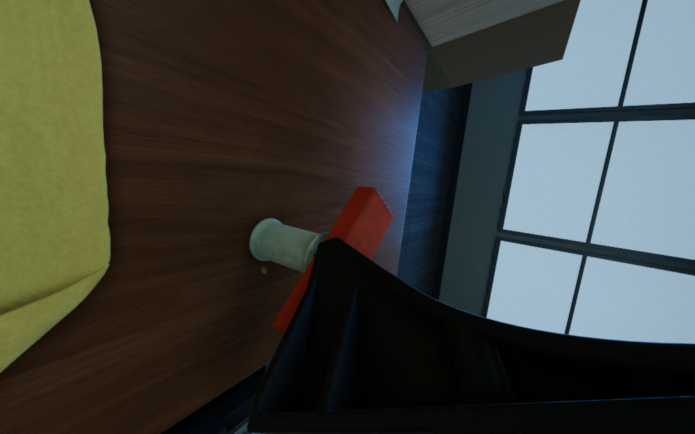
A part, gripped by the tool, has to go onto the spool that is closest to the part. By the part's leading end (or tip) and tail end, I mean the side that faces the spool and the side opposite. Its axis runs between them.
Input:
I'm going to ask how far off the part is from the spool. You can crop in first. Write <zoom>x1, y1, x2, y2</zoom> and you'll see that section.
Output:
<zoom>200, 150, 430, 380</zoom>
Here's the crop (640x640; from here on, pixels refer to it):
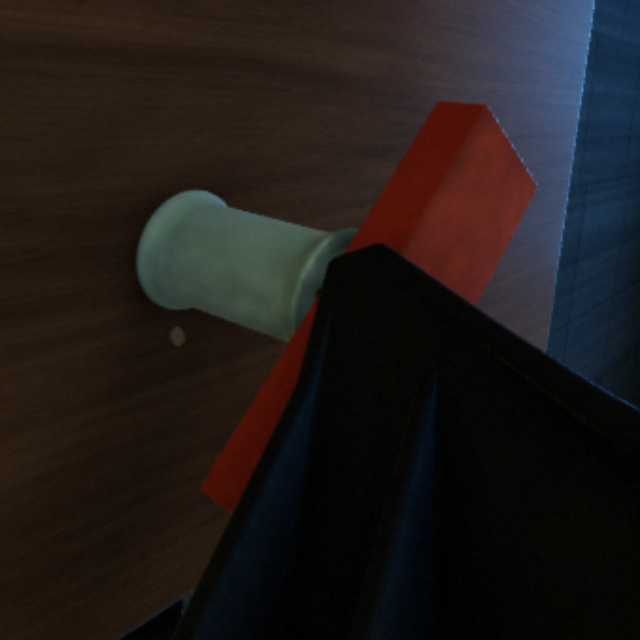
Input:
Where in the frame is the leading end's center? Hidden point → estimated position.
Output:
[369, 306]
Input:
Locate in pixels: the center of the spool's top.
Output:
[344, 298]
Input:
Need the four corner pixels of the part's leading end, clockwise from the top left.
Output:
[437, 99], [491, 178], [294, 534], [197, 488]
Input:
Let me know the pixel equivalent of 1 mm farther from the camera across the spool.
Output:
2.8
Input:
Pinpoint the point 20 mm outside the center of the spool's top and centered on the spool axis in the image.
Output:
[424, 323]
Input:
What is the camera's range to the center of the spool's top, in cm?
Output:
15.4 cm
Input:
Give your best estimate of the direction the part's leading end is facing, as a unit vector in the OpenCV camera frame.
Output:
[-0.74, -0.13, 0.67]
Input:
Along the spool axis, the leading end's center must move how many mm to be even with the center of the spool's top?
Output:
7 mm
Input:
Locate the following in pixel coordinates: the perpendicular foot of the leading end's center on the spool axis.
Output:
[371, 306]
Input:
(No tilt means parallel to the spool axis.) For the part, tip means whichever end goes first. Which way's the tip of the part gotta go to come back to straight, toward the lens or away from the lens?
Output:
Toward
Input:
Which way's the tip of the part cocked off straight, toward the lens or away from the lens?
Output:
Away
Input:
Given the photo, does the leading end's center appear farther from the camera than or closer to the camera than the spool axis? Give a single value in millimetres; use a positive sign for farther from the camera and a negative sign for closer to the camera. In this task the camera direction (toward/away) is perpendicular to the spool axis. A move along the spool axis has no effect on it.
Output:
0
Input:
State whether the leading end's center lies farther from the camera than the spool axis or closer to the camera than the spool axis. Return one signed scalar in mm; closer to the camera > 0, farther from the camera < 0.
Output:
0
